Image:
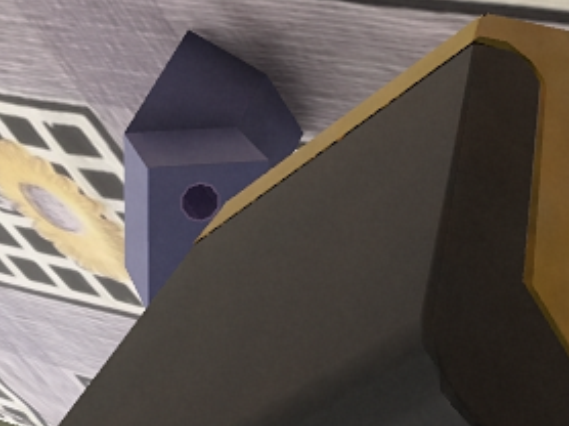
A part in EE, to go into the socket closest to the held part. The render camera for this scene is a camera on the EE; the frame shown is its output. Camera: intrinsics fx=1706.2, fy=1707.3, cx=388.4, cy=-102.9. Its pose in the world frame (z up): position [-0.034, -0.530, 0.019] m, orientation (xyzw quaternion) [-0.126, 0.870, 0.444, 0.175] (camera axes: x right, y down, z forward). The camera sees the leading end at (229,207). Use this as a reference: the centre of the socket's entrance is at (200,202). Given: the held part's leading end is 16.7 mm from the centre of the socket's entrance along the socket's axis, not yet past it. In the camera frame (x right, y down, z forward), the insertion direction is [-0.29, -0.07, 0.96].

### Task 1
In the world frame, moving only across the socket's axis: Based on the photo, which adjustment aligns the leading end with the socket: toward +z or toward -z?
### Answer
+z
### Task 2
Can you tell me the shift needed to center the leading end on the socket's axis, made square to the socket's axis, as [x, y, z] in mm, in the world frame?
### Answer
[1.2, 1.4, 3.6]
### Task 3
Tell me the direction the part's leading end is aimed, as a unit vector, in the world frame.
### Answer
[0.43, 0.86, -0.28]
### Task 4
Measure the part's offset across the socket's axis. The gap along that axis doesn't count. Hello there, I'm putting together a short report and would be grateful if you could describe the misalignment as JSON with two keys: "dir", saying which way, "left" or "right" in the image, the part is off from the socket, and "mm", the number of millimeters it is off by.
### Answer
{"dir": "right", "mm": 3}
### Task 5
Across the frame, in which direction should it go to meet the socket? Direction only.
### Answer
left
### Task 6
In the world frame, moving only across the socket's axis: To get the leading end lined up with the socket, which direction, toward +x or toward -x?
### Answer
+x
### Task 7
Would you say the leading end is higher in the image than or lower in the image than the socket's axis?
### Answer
higher
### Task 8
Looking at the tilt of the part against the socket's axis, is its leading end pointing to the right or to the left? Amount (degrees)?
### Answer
Can't tell exactly from this view: somewhere between 14.0° left and 36.0° right. I'd look again from closer, or from another side.
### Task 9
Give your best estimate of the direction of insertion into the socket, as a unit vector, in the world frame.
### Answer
[0.47, 0.76, -0.46]
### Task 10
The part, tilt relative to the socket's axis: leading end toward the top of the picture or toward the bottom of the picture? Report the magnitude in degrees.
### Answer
Unclear from this view: somewhere between 21.0° up and 29.0° down. A closer look or another angle would help.
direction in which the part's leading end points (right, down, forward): [-0.33, 0.13, 0.94]
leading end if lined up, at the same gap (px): (215,222)
